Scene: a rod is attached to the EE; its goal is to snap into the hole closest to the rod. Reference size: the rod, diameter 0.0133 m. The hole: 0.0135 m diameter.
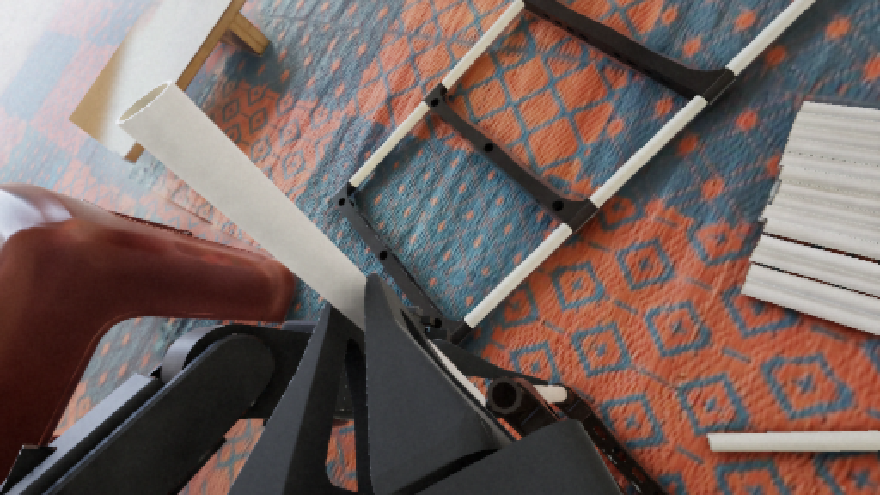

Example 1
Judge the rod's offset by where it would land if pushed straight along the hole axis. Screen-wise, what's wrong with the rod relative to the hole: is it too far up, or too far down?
It's too far down on the screen.
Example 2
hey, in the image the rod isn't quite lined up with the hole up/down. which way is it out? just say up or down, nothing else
down
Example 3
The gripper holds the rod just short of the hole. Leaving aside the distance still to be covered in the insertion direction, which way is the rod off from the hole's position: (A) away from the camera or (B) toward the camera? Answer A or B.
A
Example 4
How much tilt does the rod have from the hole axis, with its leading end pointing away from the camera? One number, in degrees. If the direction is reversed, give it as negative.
-1
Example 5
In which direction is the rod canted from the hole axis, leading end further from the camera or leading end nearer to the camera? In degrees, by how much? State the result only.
Nearer, 1°
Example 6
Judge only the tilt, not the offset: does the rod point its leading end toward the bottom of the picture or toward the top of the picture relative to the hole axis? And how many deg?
Down, 19°
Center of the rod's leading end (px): (472, 403)
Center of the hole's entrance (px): (504, 395)
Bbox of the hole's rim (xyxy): [492, 382, 516, 408]
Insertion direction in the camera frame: [0.41, 0.31, 0.86]
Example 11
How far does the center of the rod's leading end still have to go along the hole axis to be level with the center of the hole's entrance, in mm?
Can't tell exactly from this far: probably 20 to 44 mm. A closer look would help.
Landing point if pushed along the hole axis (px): (489, 403)
